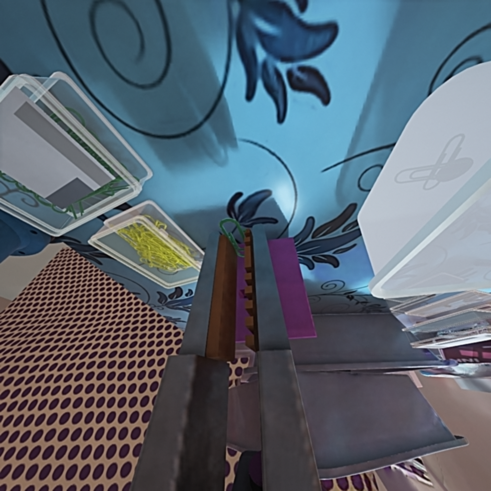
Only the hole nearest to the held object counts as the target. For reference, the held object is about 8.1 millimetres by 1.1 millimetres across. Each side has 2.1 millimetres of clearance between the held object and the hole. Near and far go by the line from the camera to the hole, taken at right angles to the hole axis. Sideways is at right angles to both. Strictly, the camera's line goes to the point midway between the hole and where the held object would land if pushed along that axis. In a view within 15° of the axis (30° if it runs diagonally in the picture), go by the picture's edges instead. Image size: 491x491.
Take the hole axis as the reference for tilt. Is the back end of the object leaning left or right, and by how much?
Left, 3°
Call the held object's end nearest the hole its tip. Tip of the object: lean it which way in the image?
Left
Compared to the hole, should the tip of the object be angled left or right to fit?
Left.
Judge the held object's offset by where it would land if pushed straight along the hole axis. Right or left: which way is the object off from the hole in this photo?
It's off to the right.
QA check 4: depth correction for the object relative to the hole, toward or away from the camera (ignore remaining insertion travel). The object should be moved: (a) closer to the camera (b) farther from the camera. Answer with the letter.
a
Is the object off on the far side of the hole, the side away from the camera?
Yes
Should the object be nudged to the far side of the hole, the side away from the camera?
No
